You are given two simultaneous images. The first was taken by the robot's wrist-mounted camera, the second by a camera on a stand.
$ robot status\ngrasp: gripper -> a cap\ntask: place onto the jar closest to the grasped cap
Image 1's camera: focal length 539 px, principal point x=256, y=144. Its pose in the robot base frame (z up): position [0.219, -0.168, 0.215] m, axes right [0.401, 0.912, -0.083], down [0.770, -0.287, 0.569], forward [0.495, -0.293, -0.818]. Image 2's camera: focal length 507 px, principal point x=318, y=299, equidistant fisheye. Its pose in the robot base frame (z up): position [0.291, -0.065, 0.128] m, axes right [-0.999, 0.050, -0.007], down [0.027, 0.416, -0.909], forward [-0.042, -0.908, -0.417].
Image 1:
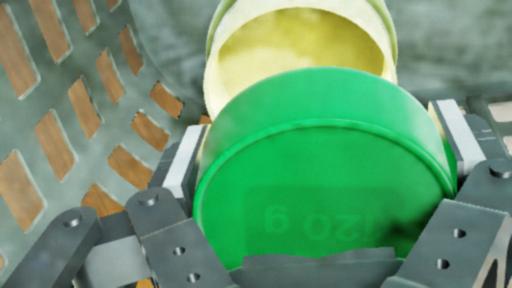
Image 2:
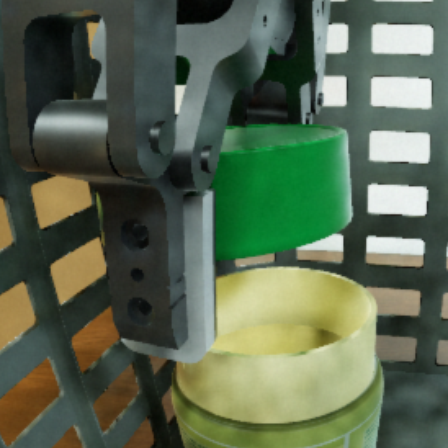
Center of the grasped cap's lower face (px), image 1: x=320, y=172
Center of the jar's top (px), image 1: x=298, y=94
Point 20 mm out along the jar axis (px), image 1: x=297, y=129
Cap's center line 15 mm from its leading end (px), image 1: x=321, y=207
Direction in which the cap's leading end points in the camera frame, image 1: [0.07, -0.59, 0.80]
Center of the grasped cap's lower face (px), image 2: x=226, y=218
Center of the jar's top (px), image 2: x=272, y=304
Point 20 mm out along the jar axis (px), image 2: x=269, y=240
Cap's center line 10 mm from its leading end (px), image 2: x=223, y=183
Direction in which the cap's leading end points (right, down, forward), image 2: [0.04, 0.91, 0.42]
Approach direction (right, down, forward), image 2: [0.01, 0.91, 0.42]
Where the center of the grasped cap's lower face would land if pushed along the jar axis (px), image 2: x=233, y=309
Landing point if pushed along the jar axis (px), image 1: x=318, y=121
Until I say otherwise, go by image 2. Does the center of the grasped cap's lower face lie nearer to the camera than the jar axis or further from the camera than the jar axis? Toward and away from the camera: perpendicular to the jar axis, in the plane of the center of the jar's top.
Nearer
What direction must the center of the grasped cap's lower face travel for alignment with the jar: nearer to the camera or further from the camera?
Further
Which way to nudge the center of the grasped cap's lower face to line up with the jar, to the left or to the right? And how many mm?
Right, 12 mm
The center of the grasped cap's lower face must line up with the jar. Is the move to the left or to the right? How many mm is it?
Right, 12 mm
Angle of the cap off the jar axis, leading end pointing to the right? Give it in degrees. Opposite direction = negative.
2
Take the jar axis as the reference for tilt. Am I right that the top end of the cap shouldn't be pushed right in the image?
No
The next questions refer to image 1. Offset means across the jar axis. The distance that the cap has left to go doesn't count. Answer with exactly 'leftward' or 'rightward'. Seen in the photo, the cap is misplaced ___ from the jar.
rightward
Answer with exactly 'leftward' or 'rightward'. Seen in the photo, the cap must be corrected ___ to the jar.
leftward
